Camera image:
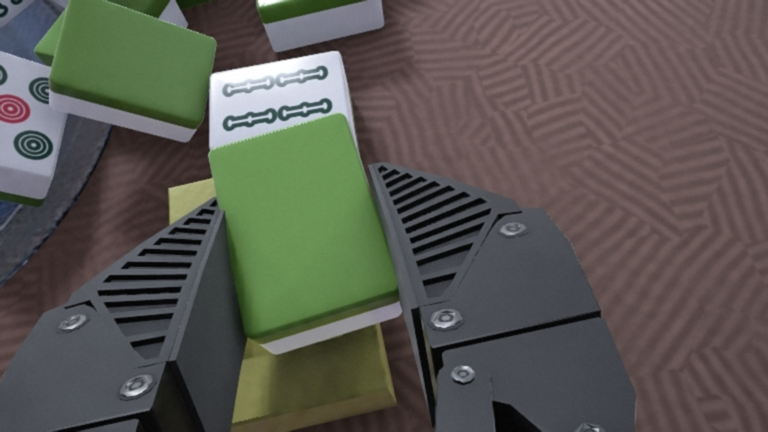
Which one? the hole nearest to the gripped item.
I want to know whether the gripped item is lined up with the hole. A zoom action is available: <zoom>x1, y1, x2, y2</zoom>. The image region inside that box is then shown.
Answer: <zoom>160, 42, 550, 432</zoom>
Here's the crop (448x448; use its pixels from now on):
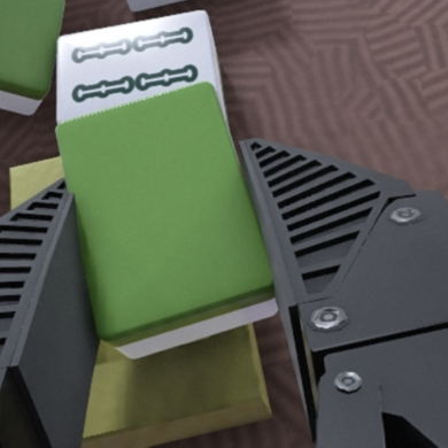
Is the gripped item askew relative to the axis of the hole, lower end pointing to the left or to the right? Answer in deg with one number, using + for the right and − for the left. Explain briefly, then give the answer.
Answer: Lower end at (178, 239)
20 mm back along its center line: (163, 207)
If it were straight, that would be at (158, 201)
The difference has a component of 5.4 px to the right
At about 4.67 px/mm, that's 5.4 / 4.67 = 1.2 mm
Its top leans asin(1.2 / 20) = 3° that way, so its lower end points to the left
Answer: -3
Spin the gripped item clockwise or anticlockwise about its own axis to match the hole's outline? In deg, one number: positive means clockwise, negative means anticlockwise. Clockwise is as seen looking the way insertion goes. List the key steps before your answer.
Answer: Across its lower end, its midline runs from (106, 260) to (249, 217)
Matched to the hole, that would run from (105, 255) to (251, 223)
So it's rolled about 5° anticlockwise
Answer: 5
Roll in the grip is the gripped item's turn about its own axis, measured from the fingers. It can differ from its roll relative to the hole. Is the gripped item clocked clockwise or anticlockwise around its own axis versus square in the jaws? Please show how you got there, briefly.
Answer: Across its lower end, its midline runs from (106, 260) to (249, 217)
Square in the fingers, that would run from (104, 254) to (251, 223)
So it's rolled about 5° anticlockwise
Answer: anticlockwise
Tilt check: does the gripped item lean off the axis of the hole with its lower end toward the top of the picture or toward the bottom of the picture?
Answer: up
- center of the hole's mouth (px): (129, 259)
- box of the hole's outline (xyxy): [54, 162, 214, 371]
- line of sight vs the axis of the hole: 28°
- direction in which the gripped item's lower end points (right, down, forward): [0.04, 0.39, 0.92]
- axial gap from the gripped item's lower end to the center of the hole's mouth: 12.9 mm
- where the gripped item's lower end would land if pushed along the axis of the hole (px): (189, 259)
